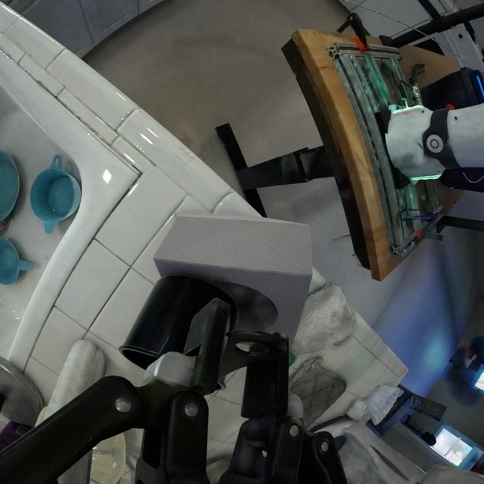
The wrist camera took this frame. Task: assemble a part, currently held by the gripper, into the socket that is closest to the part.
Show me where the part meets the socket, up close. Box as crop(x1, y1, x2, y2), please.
crop(60, 170, 350, 460)
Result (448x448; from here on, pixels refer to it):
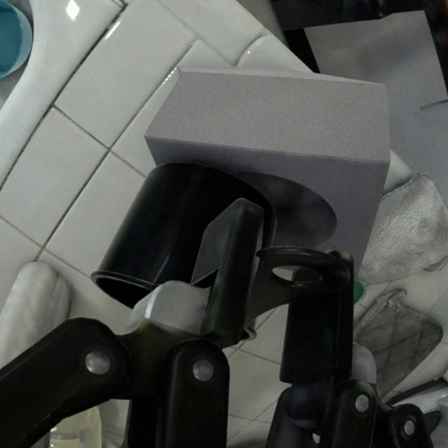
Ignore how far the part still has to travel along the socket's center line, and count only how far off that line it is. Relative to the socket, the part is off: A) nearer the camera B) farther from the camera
A
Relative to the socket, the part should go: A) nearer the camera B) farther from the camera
B
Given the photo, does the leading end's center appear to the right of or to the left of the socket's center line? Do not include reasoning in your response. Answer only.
left
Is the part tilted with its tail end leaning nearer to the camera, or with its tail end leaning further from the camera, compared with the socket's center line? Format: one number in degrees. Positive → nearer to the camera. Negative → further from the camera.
-2
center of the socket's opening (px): [266, 217]
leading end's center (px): [210, 203]
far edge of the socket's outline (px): [253, 245]
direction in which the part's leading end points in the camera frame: [0.20, -0.67, 0.71]
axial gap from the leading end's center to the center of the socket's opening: 3.7 mm
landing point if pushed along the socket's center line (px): [212, 197]
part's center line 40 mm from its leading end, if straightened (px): [186, 272]
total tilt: 2°
